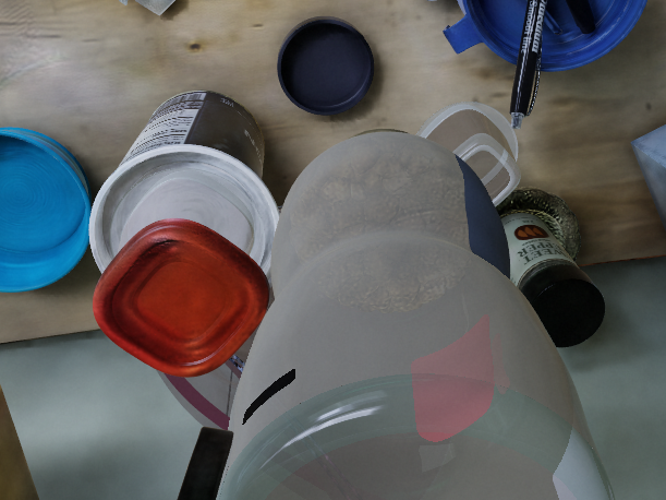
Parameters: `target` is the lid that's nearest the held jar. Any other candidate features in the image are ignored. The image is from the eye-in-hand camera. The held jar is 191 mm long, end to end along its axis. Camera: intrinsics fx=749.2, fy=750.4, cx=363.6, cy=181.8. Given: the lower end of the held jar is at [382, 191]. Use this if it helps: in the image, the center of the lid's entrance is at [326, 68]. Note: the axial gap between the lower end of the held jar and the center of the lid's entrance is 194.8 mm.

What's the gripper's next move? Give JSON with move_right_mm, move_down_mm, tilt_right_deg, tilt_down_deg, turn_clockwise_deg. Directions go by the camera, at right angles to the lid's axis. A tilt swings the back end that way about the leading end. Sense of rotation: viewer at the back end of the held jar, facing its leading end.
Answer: {"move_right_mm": -14.9, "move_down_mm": -11.4, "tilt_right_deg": 5, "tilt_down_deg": -1, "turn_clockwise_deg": 0}
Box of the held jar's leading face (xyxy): [316, 128, 448, 250]
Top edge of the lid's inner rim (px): [325, 22]
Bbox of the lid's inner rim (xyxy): [281, 23, 370, 111]
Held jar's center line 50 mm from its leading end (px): [386, 245]
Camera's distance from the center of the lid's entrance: 50.3 cm
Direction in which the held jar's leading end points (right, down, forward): [-0.01, -0.38, 0.93]
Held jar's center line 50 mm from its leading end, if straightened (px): [399, 241]
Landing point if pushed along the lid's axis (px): [348, 84]
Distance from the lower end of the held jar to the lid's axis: 18.7 mm
